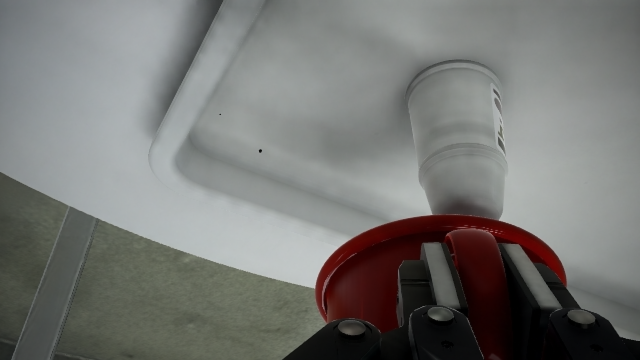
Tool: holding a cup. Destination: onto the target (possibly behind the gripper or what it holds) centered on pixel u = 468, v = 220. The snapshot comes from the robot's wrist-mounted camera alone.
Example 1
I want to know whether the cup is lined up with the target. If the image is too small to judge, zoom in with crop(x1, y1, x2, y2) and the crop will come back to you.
crop(260, 0, 620, 360)
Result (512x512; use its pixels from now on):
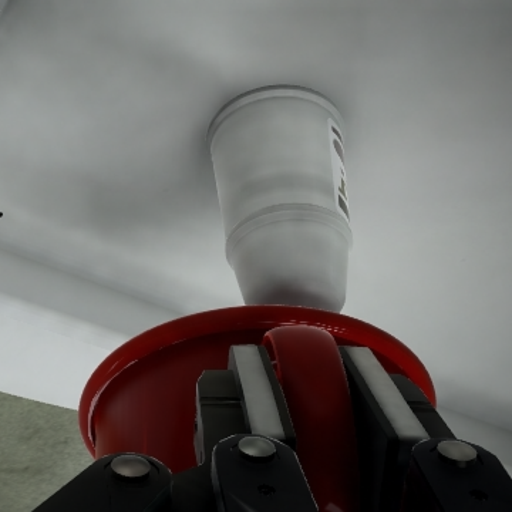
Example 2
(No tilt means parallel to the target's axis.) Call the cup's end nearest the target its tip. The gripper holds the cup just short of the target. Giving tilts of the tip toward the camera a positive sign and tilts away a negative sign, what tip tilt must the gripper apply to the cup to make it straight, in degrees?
+7°
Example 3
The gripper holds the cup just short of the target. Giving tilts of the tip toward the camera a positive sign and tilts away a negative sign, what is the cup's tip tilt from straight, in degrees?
-7°
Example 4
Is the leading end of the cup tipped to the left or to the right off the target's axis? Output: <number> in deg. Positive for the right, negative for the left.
-2
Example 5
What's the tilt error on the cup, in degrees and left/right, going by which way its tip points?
2° left
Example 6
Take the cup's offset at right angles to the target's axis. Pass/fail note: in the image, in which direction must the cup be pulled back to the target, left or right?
Right
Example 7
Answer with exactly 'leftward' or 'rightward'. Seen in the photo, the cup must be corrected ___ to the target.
rightward
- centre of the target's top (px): (296, 314)
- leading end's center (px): (250, 412)
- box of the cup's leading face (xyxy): [80, 299, 430, 498]
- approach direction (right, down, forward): [0.05, -0.79, 0.60]
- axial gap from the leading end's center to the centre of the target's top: 30.5 mm
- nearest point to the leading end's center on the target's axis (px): (307, 410)
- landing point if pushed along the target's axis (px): (244, 316)
